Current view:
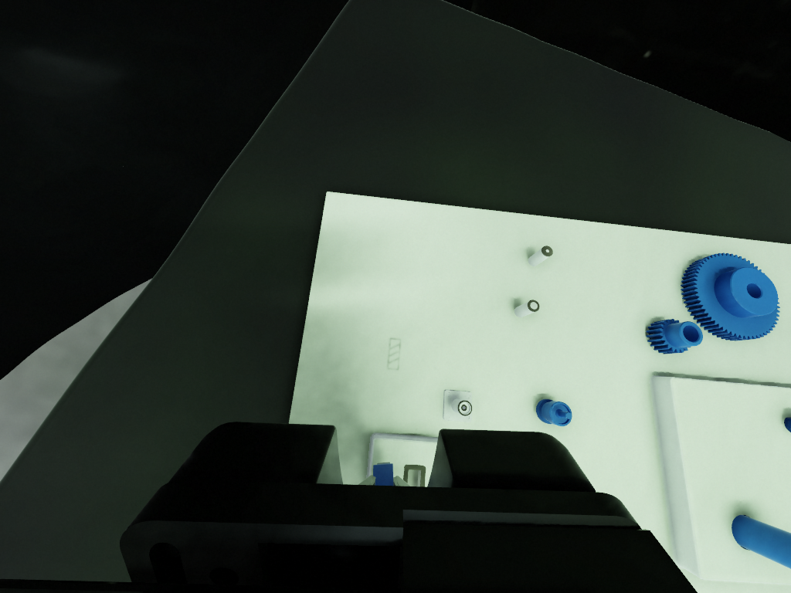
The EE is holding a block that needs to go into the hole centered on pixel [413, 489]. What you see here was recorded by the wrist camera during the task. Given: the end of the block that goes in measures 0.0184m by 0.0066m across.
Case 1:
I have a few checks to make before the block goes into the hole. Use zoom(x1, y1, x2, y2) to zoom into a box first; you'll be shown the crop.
zoom(320, 440, 430, 550)
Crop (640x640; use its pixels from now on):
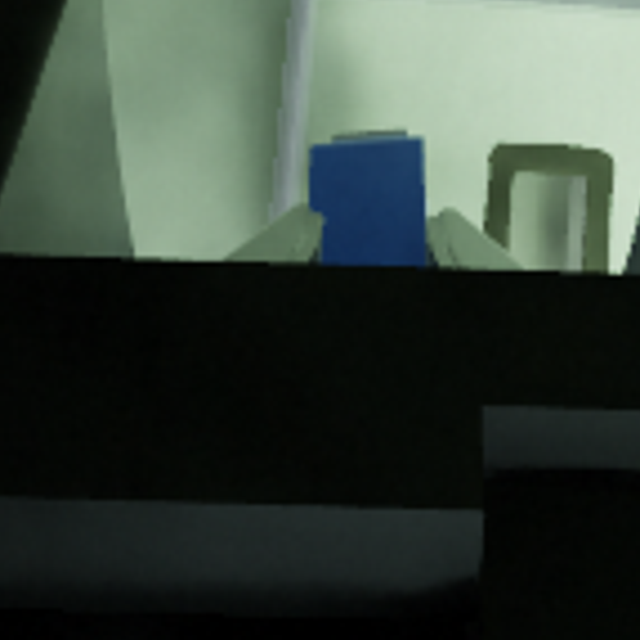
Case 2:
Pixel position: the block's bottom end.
(376, 248)
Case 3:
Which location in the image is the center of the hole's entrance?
(544, 287)
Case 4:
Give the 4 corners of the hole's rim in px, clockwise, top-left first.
(512, 170), (589, 176), (576, 408), (497, 402)
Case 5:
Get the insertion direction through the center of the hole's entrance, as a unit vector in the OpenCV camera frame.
[-0.07, 0.26, 0.96]
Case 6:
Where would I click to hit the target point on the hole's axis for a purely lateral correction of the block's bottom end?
(564, 345)
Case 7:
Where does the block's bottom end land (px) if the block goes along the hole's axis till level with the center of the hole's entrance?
(370, 199)
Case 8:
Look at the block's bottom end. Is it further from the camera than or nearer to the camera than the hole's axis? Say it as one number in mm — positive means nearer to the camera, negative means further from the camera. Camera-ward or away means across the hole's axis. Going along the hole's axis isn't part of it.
12
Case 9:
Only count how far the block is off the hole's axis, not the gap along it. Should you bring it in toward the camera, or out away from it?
Out away from it
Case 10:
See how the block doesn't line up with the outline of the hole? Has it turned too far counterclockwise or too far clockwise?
counterclockwise
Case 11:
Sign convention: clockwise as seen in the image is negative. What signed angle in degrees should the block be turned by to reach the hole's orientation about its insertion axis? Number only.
-9
